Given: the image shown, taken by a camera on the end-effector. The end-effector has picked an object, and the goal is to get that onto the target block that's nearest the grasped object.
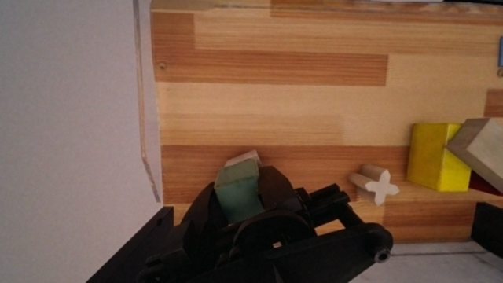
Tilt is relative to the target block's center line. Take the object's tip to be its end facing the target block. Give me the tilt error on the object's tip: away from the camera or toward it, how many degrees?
Toward the camera, 9°
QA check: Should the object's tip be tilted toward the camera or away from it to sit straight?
The tip should be tilted 9° away from the camera.
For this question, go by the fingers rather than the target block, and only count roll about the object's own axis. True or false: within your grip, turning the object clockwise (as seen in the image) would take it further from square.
True
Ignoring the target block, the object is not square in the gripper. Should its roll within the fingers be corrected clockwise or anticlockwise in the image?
Anticlockwise
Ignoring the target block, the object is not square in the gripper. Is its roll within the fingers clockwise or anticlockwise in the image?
Clockwise
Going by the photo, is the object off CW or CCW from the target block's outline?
It's off 6° CW.
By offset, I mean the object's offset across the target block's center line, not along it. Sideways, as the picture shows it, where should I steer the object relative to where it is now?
Further right
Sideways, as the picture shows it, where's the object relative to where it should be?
Too far left
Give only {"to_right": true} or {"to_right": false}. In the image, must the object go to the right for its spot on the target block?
{"to_right": true}
